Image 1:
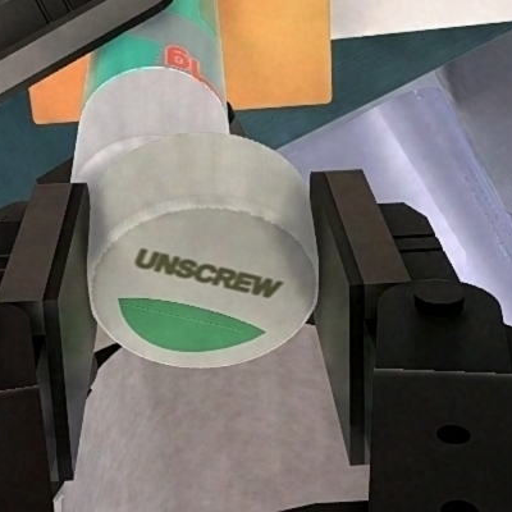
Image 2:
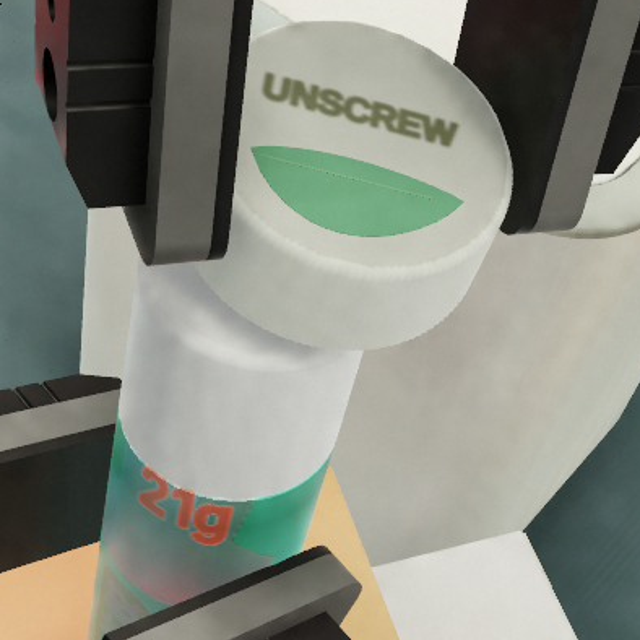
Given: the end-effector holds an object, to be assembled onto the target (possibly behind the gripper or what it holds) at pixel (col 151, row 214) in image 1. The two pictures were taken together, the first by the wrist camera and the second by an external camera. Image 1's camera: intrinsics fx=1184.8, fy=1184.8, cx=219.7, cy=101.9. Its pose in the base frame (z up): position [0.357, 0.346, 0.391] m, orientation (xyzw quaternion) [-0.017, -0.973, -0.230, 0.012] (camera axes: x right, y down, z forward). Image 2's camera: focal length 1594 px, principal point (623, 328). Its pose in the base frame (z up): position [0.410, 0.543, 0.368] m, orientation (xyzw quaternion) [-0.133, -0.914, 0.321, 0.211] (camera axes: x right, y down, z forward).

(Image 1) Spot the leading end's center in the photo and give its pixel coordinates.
(200, 220)
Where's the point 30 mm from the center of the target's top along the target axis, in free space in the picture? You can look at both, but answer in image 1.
(146, 345)
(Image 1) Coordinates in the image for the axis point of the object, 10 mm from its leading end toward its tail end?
(203, 270)
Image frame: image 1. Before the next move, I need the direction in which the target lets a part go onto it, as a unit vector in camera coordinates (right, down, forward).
[-0.03, -0.45, 0.89]
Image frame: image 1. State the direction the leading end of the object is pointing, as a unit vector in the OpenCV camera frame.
[-0.04, -0.60, 0.80]
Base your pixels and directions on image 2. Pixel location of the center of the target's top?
(262, 270)
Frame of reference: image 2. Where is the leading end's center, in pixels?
(331, 218)
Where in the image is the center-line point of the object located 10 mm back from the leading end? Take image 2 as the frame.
(354, 162)
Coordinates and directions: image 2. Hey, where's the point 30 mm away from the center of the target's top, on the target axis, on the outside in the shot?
(309, 47)
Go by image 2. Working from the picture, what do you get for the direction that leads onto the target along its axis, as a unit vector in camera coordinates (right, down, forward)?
[-0.30, 0.64, 0.70]
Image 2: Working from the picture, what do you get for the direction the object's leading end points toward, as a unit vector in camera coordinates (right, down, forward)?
[-0.37, 0.50, 0.78]
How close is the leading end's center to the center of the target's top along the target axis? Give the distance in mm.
5.0 mm
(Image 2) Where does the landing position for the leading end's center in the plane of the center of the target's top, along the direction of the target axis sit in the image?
(323, 251)
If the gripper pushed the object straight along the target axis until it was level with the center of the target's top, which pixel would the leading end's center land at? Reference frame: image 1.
(200, 201)
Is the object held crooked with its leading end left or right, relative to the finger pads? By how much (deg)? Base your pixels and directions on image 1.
0°
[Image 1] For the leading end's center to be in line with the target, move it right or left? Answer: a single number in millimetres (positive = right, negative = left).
-7.0
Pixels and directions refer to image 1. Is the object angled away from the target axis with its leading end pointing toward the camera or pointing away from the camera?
toward
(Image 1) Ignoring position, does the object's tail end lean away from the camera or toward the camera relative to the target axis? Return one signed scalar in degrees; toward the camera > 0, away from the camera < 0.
-10
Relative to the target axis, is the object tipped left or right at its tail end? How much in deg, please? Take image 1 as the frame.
right, 1°
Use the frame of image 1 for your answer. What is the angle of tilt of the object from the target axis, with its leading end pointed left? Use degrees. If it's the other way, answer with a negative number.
1
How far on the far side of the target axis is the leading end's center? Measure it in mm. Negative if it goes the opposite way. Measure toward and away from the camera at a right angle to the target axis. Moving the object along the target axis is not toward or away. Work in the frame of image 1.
-2.2
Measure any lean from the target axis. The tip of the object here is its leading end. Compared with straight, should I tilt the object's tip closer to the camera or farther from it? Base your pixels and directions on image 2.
Closer to the camera.
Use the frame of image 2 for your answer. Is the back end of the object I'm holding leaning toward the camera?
Yes.
